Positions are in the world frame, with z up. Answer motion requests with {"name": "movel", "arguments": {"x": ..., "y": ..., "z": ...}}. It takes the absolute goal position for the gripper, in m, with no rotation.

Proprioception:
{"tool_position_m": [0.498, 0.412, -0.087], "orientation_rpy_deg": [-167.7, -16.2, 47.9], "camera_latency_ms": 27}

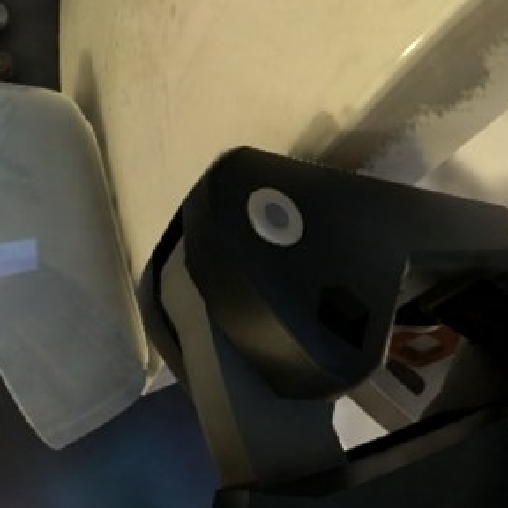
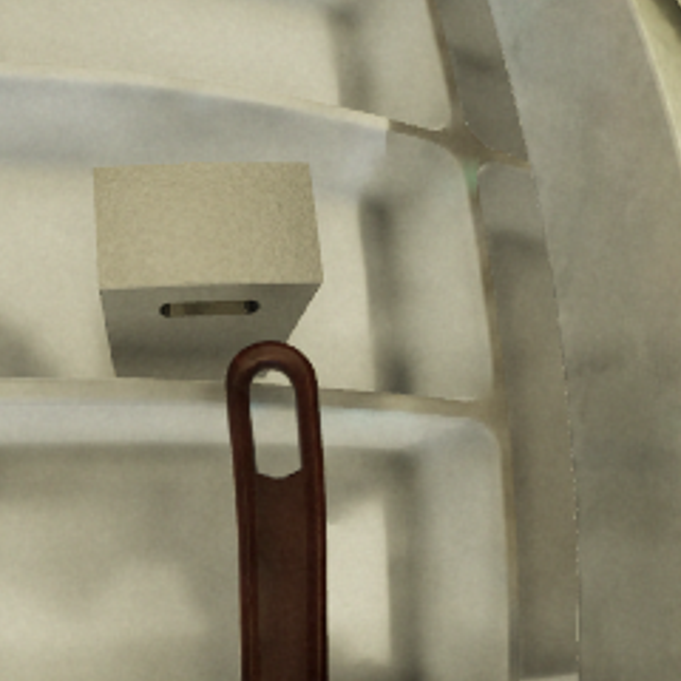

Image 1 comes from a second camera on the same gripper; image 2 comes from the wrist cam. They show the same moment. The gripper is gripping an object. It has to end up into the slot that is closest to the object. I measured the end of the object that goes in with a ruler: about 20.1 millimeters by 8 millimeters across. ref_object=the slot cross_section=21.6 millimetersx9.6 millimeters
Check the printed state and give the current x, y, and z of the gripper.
[0.498, 0.412, -0.087]
